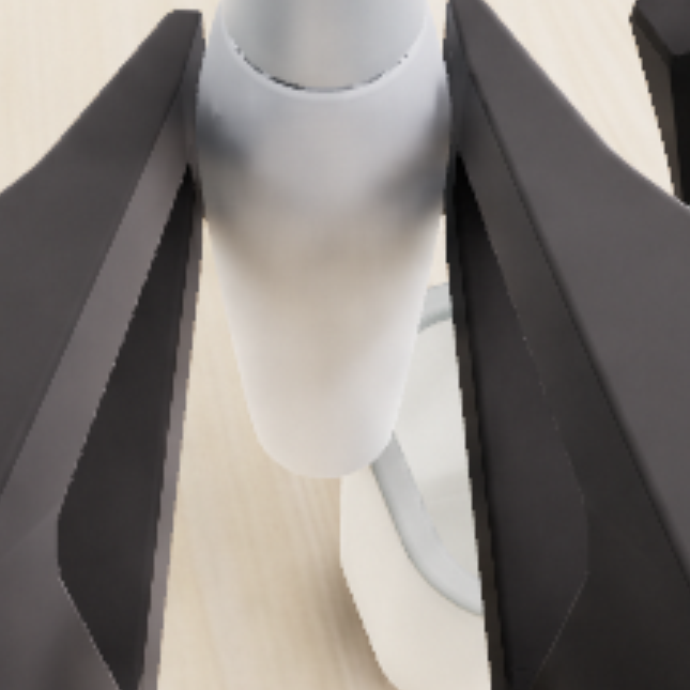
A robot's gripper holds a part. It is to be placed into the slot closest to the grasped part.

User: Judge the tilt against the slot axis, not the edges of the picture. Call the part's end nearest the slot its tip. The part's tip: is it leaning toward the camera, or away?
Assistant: away
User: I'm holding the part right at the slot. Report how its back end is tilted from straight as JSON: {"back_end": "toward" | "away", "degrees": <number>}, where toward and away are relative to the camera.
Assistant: {"back_end": "toward", "degrees": 12}
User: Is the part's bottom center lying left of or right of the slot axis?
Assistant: left
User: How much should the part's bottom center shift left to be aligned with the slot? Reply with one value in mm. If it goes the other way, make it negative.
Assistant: -29.4
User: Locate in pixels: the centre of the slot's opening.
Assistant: (486, 449)
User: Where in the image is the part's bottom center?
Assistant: (323, 417)
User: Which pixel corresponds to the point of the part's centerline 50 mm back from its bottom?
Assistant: (323, 346)
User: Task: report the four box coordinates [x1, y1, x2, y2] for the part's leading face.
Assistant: [254, 356, 393, 479]
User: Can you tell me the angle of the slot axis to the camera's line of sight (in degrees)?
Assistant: 24°
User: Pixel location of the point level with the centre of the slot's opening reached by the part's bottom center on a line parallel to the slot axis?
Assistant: (322, 440)
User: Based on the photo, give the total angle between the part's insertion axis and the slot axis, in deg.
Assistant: 12°
